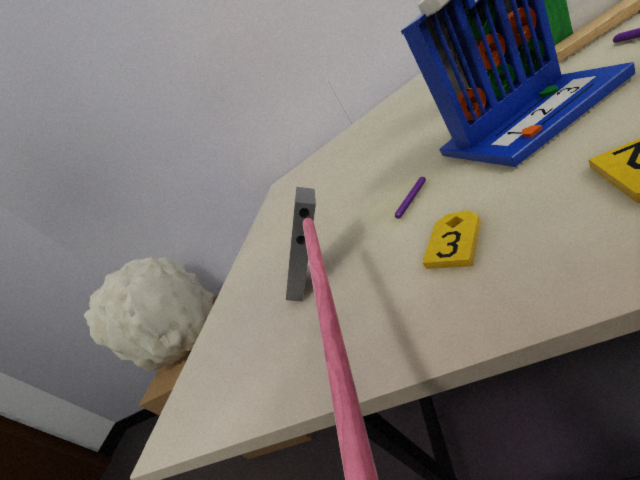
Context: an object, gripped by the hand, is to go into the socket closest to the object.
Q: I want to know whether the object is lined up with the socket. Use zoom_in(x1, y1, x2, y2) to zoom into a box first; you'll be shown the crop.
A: zoom_in(260, 180, 360, 280)
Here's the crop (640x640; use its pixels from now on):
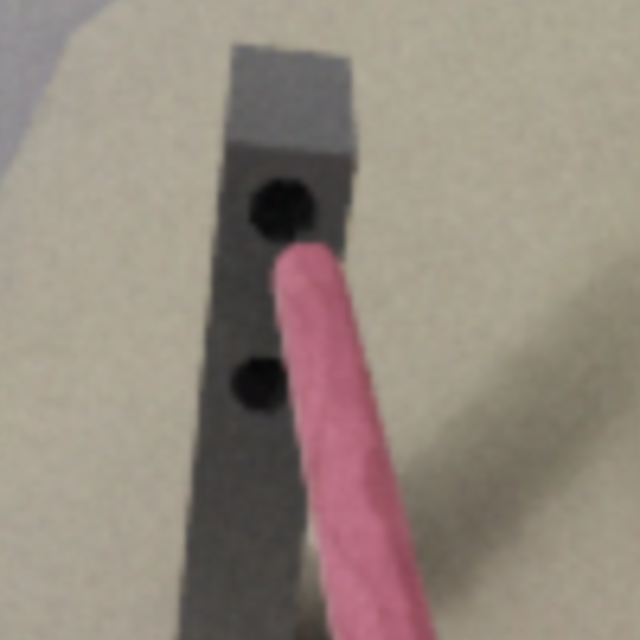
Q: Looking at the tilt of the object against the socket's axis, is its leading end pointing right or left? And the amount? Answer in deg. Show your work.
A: Leading end at (303, 252)
50 mm back along its center line: (342, 438)
If it were straight, that would be at (304, 443)
The difference has a component of 37.2 px right
At about 8.9 px/mm, that's 37.2 / 8.9 = 4.2 mm
Its tail end leans asin(4.2 / 50) = 5° that way, so its leading end points left
=> left, 5°
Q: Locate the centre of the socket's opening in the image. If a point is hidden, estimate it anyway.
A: (284, 211)
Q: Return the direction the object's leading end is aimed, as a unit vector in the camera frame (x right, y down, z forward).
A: [-0.13, -0.48, 0.87]
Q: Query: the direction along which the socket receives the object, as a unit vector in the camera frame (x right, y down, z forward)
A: [-0.04, -0.49, 0.87]
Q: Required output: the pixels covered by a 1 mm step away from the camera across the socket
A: 6.4
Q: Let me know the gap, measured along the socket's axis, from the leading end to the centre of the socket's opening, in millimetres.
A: 14.3 mm
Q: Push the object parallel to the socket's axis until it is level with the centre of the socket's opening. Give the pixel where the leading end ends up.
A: (302, 210)
